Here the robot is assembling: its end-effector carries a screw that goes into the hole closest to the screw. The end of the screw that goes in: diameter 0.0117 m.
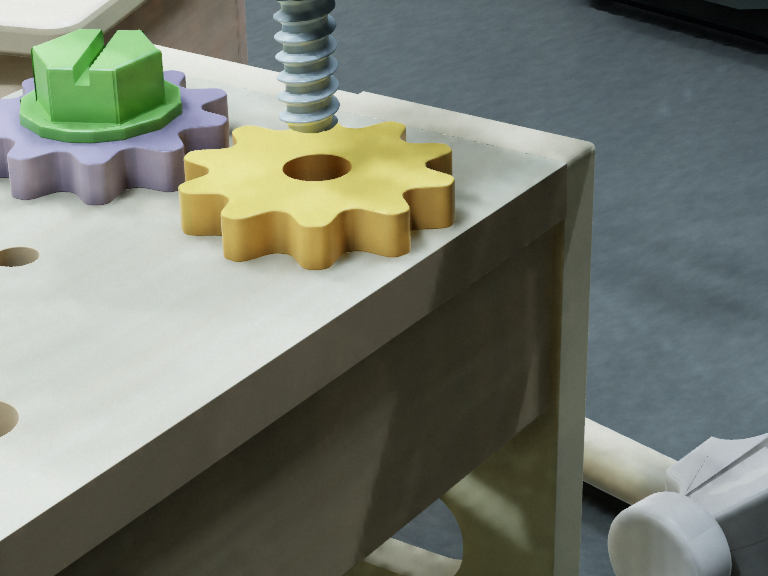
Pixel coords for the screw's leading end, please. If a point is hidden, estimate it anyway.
(309, 123)
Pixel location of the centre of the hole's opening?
(317, 167)
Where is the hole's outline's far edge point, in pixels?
(316, 153)
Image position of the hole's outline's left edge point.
(282, 168)
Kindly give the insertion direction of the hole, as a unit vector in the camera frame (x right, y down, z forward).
[0.03, 0.90, 0.44]
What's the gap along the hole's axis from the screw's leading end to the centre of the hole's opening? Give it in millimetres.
9.6 mm
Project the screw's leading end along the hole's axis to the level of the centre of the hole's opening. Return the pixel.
(311, 170)
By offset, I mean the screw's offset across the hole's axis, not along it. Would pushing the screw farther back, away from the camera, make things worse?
No
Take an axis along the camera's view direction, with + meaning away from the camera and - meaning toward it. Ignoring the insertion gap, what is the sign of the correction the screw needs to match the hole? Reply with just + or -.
+
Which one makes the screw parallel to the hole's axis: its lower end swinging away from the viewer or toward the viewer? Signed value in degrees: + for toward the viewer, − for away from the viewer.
+0.6
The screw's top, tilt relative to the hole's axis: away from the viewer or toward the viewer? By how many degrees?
0.6° toward
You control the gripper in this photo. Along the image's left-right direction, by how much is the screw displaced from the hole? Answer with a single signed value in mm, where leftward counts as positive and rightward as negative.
+1.0 mm
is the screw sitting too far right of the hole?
no
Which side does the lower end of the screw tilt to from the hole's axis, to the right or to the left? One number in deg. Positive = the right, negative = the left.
+0.2
